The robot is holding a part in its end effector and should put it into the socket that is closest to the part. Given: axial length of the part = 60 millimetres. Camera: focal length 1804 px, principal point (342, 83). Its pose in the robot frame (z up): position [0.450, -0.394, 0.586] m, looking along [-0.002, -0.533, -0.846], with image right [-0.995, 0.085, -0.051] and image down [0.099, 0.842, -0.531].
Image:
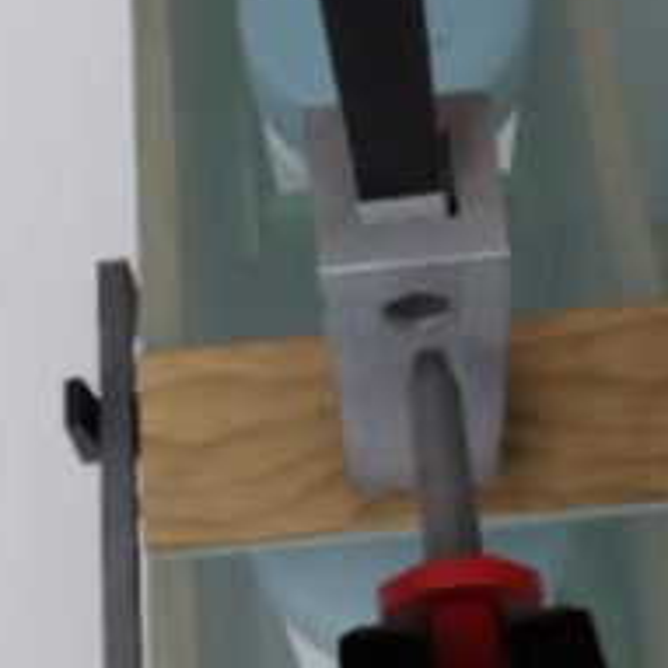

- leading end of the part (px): (428, 353)
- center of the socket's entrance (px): (417, 311)
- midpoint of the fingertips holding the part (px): (463, 638)
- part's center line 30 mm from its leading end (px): (461, 619)
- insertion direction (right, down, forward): [-0.08, -0.84, 0.53]
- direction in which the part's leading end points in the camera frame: [-0.08, -0.77, 0.63]
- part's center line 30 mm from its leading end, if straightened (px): (461, 631)
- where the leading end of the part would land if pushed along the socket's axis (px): (425, 326)
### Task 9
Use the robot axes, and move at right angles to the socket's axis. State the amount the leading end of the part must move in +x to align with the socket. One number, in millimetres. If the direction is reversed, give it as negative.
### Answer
1
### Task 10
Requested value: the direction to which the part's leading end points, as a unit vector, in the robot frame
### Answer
[0.00, -0.99, -0.12]
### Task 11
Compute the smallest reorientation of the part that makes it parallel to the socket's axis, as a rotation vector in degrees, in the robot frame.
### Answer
[-7, 0, 0]
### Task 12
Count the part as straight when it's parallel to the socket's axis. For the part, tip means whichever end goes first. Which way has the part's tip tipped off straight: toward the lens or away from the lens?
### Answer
Away from the lens, by 7°.
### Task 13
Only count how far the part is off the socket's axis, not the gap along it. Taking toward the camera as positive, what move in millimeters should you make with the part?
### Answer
4 mm
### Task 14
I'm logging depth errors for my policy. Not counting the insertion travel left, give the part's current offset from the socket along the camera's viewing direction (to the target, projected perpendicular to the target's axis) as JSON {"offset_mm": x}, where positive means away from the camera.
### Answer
{"offset_mm": 4}
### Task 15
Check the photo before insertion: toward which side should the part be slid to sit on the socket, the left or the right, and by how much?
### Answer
The left, 1 mm
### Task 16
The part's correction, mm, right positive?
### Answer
-1 mm
